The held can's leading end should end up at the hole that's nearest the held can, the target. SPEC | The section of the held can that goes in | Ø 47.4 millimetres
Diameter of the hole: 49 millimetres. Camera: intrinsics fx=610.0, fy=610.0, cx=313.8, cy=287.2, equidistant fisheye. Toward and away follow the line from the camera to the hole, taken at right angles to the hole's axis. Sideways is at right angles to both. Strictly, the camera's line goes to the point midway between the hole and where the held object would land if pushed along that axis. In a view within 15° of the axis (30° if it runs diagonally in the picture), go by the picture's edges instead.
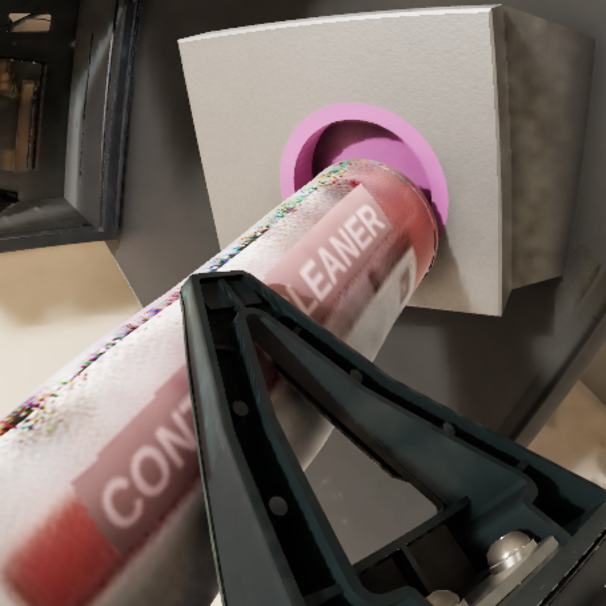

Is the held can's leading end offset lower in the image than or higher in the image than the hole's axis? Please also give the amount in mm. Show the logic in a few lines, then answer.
Leading end at x=369, y=228, hole at x=359, y=193
Gap along the axis ≈ 3.4 mm
Pushed straight in, it lands at x=373, y=224
Its miss has a component of 31.4 px toward the bottom of the picture
Scale that way ≈ 3.1 px/mm
Offset = 31.4 / 3.1 = 10.1 mm
Answer: 10.1 mm lower
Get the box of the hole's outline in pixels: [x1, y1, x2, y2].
[293, 119, 431, 262]
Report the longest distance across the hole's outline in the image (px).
151
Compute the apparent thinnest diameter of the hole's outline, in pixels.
128
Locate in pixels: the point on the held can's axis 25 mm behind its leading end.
x=337, y=262
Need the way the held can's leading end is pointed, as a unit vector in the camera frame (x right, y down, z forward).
[0.44, -0.47, 0.76]
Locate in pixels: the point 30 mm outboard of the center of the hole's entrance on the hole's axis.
x=318, y=230
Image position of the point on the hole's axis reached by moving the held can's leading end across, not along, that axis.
x=355, y=197
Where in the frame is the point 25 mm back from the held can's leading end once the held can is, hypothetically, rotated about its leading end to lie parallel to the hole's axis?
x=337, y=262
